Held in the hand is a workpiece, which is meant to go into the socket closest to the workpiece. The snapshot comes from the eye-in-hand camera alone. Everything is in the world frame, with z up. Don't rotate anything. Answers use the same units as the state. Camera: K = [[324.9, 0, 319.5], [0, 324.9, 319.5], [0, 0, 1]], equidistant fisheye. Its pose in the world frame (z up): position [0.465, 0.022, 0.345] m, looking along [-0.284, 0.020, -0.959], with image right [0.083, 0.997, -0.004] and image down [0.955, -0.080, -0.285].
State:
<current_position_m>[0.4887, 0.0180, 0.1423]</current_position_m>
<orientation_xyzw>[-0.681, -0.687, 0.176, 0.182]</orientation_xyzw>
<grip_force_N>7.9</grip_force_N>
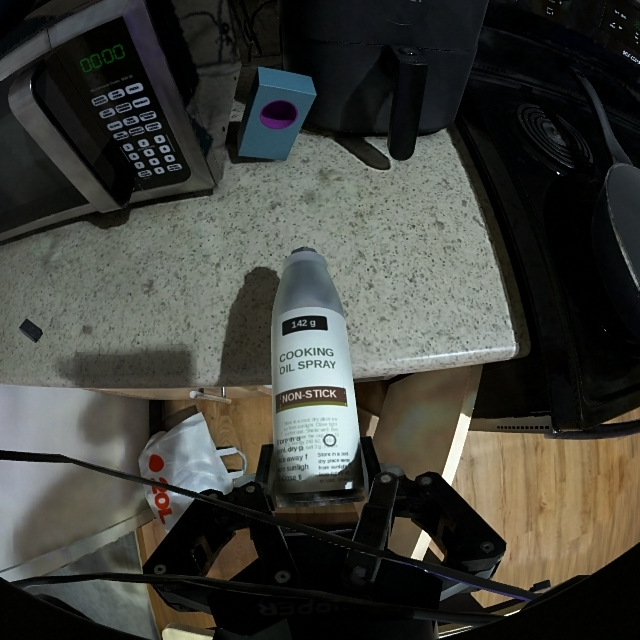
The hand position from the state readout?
[0.4887, 0.0180, 0.1423]

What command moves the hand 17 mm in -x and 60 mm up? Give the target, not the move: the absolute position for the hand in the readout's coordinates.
[0.4717, 0.0180, 0.2023]
